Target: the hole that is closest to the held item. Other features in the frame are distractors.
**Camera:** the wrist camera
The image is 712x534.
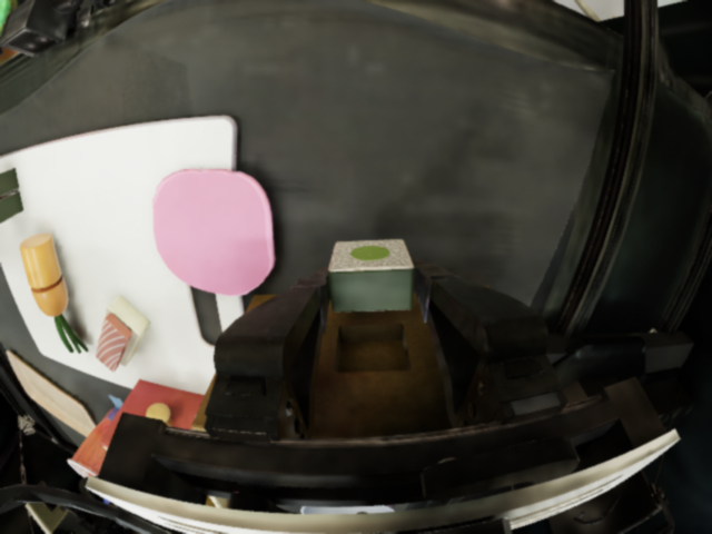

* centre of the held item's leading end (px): [371, 290]
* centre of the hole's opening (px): [371, 346]
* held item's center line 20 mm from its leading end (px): [370, 255]
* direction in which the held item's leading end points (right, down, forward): [0.05, 0.88, 0.47]
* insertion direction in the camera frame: [0.06, 0.88, 0.46]
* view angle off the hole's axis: 48 deg
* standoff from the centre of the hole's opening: 30.3 mm
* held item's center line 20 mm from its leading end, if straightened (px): [369, 255]
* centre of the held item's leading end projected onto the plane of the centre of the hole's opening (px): [372, 335]
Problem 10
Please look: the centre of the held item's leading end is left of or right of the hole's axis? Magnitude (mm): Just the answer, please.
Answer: right, 0.9 mm
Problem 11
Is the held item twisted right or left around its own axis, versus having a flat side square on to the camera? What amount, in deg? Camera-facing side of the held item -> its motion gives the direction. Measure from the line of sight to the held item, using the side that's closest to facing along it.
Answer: right, 1 deg
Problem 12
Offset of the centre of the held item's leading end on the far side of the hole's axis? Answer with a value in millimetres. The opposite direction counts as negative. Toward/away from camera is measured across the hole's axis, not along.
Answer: 8.7
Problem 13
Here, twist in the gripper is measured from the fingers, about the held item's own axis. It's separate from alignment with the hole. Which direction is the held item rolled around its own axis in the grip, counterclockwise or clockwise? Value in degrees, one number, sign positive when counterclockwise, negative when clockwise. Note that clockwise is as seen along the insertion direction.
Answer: -1
